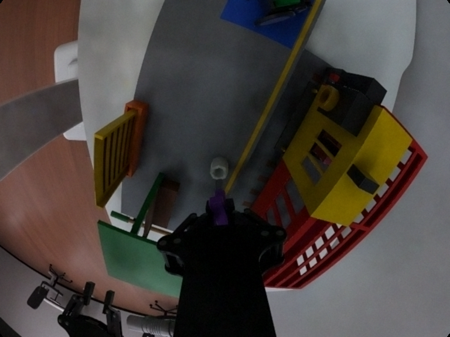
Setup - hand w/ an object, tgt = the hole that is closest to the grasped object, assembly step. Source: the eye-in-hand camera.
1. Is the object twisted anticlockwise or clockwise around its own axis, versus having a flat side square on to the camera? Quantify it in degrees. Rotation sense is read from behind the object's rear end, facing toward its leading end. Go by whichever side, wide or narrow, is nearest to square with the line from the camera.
Hard to tell from this view: probably between 2° clockwise and 43° anticlockwise. A closer look or another angle would help.
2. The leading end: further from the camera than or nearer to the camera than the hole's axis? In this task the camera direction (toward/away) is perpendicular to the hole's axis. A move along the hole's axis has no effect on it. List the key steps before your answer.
Leading end at [219, 180], hole at [219, 173]
Gap along the axis ≈ 28.1 mm
Pushed straight in, it lands at [220, 168]
Its miss has a component of 4.7 px nearer to the camera
Scale that way ≈ 0.65 px/mm
Offset = 4.7 / 0.65 = 7.2 mm
So: Nearer
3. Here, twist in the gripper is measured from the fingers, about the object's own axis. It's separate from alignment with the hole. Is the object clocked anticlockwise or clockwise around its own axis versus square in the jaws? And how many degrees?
Unclear from this view: probably between 2° clockwise and 44° anticlockwise. A closer look or another angle would help.
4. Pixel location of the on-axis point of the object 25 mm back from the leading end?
[219, 193]
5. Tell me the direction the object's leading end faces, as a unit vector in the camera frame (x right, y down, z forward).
[-0.05, -0.50, 0.86]
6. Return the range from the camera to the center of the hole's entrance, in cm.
25.3 cm
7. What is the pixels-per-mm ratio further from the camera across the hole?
0.6
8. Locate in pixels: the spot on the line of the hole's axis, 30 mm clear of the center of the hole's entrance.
[218, 186]
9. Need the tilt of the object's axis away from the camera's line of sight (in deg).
34
